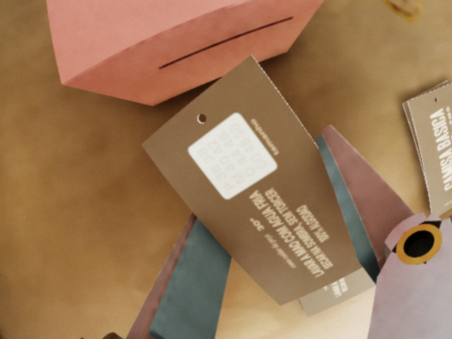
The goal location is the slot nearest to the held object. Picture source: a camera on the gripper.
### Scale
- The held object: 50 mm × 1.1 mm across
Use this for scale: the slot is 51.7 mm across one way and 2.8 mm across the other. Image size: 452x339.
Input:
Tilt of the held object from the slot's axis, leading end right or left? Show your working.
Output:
Leading end at (190, 102)
50 mm back along its center line: (279, 219)
If it were straight, that would be at (249, 238)
The difference has a component of 35.2 px right
At about 2.88 px/mm, that's 35.2 / 2.88 = 12.2 mm
Its tail end leans asin(12.2 / 50) = 14° that way, so its leading end points left
Answer: Left
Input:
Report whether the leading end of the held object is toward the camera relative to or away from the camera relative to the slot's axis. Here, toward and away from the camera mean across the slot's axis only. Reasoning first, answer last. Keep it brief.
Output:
Leading end at (190, 102), slot at (226, 40)
Gap along the axis ≈ 16.2 mm
Pushed straight in, it lands at (174, 58)
Its miss has a component of 3.2 px toward the camera
Scale that way ≈ 0.87 px/mm
Offset = 3.2 / 0.87 = 3.7 mm
Answer: Toward
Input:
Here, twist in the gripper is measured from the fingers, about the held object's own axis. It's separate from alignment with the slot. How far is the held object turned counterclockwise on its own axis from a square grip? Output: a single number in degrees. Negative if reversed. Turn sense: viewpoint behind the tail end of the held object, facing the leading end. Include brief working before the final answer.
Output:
Across its leading end, its midline runs from (141, 144) to (251, 54)
Square in the fingers, that would run from (142, 143) to (251, 54)
So it's rolled about 1° clockwise
Answer: -1
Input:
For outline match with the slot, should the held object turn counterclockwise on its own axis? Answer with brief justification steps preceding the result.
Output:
Across its leading end, its midline runs from (141, 144) to (251, 54)
Matched to the slot, that would run from (133, 147) to (252, 57)
So it's rolled about 16° counterclockwise
Answer: No
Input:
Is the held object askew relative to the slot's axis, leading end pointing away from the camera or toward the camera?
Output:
Toward
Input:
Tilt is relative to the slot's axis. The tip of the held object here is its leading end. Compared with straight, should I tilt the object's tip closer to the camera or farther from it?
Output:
Farther from the camera.
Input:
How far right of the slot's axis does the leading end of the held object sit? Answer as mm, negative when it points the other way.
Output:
-18.9
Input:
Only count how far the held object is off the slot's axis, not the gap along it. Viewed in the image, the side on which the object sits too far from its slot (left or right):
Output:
Left
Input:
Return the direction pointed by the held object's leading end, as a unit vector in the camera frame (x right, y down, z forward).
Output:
[-0.59, -0.80, -0.10]
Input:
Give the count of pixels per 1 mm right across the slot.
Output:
2.9
